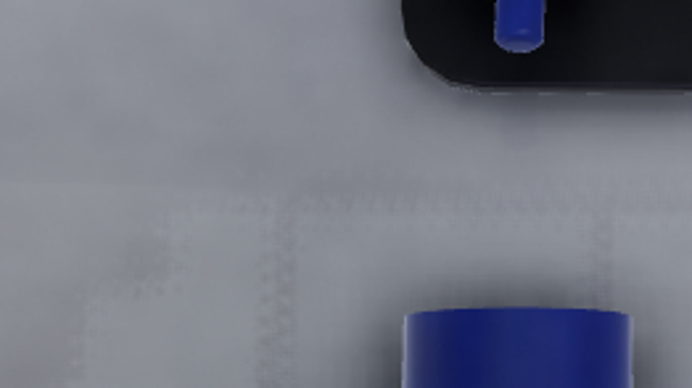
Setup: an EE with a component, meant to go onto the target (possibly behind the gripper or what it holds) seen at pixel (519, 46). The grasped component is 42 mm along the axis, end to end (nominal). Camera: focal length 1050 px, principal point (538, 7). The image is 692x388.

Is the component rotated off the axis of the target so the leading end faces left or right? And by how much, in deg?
0°

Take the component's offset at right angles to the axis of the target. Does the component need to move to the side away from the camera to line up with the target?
No

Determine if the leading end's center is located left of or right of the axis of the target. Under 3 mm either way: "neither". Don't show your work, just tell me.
neither
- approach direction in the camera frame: [0.00, -0.92, 0.39]
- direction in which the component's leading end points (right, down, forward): [0.00, -0.93, 0.36]
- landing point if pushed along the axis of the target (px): (521, 59)
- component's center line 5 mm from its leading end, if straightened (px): (517, 381)
